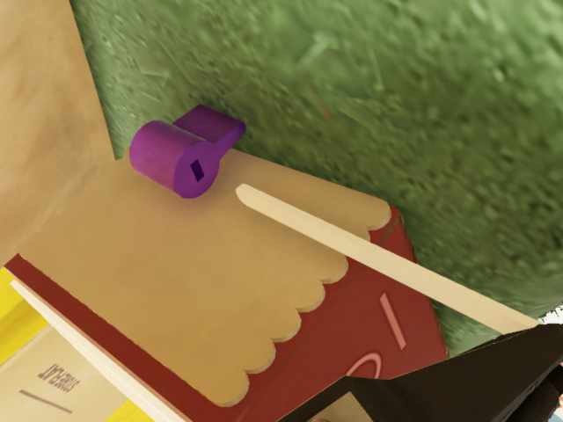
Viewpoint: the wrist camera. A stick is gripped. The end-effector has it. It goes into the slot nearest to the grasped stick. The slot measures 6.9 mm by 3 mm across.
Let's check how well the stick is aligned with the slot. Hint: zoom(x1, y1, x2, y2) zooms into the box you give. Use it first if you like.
zoom(120, 80, 340, 300)
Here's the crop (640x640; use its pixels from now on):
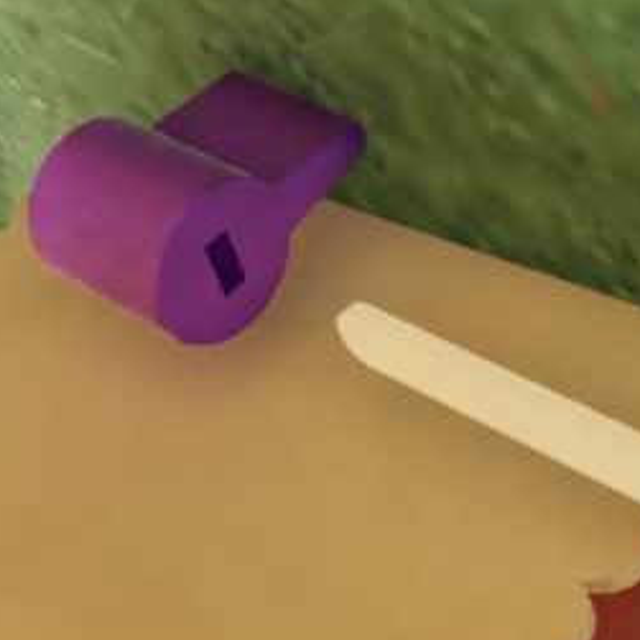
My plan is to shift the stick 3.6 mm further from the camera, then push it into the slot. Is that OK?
No. Tilt the stick's tail end 7° further from the camera, pivoting on its leading end. Roll it 3° anticlockwise, as seen from its tail end. Then make that move, and slide it straight in.
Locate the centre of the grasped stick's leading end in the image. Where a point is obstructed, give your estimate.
(346, 324)
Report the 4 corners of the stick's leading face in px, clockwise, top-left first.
(330, 309), (345, 297), (361, 339), (346, 351)
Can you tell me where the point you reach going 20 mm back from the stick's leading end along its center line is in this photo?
(501, 400)
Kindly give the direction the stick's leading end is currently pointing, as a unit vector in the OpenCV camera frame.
[-0.69, -0.33, 0.64]
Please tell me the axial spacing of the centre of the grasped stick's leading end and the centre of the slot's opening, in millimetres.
19.3
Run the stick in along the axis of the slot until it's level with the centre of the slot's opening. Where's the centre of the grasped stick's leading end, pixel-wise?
(203, 251)
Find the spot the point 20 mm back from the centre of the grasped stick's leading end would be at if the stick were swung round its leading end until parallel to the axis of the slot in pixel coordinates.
(514, 410)
